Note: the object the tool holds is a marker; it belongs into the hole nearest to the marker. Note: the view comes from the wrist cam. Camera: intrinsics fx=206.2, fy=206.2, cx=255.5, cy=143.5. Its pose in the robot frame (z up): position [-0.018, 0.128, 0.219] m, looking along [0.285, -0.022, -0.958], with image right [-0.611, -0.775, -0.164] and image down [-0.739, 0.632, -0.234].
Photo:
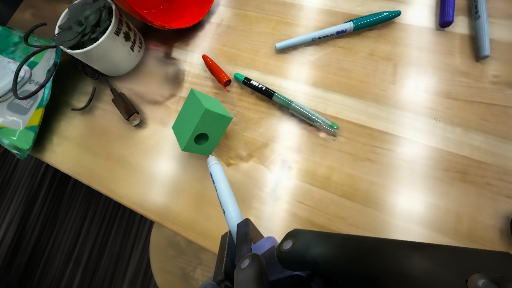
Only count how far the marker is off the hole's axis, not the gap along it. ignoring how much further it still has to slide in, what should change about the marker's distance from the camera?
make it closer
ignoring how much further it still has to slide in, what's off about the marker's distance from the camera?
it's too far
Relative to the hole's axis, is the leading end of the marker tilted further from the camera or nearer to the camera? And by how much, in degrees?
further, 4°
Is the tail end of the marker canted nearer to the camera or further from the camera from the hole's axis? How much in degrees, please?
nearer, 4°
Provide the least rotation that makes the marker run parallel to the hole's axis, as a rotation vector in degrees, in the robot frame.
[2, -5, 4]
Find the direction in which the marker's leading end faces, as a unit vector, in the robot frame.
[0.87, -0.07, -0.49]
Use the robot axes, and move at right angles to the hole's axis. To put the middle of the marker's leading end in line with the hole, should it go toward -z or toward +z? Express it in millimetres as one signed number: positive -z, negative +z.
-1.8
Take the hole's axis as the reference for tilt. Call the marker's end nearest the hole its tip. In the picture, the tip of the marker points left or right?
right
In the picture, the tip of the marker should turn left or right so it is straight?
left
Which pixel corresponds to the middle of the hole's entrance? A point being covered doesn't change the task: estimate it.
(201, 139)
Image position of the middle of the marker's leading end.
(209, 155)
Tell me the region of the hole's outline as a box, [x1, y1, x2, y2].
[194, 132, 208, 145]
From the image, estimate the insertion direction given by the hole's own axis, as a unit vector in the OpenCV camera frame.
[-0.49, -0.58, 0.66]
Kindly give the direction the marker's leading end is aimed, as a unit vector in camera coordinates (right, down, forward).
[-0.39, -0.57, 0.72]
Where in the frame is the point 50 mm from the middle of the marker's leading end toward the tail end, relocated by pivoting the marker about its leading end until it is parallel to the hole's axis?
(234, 199)
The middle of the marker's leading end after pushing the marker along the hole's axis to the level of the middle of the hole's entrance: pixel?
(202, 140)
